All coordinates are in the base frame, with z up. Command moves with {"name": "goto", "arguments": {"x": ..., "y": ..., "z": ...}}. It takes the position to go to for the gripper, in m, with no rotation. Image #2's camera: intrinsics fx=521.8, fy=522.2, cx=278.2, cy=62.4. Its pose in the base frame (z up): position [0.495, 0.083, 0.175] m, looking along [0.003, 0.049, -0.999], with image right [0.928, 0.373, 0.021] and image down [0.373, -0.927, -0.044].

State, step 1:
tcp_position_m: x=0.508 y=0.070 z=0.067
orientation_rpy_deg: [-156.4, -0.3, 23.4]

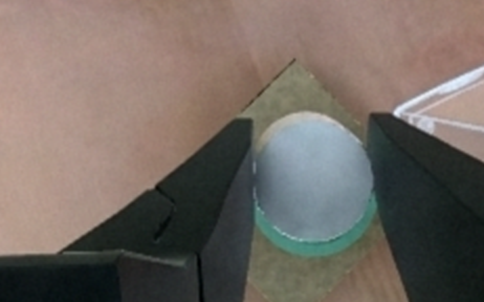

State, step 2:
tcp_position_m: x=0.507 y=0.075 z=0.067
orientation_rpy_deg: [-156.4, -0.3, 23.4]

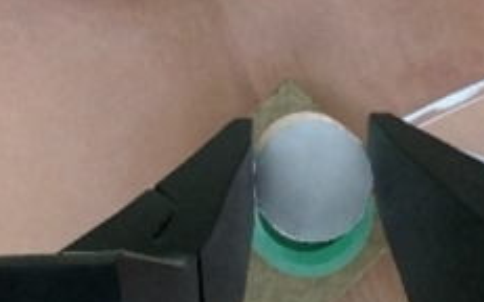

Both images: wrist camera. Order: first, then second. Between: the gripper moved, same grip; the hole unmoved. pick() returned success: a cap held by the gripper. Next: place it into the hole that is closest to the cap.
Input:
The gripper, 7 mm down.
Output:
{"name": "goto", "arguments": {"x": 0.507, "y": 0.075, "z": 0.060}}
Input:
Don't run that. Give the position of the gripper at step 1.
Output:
x=0.508 y=0.070 z=0.067
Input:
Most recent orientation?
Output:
[-156.4, -0.3, 23.4]
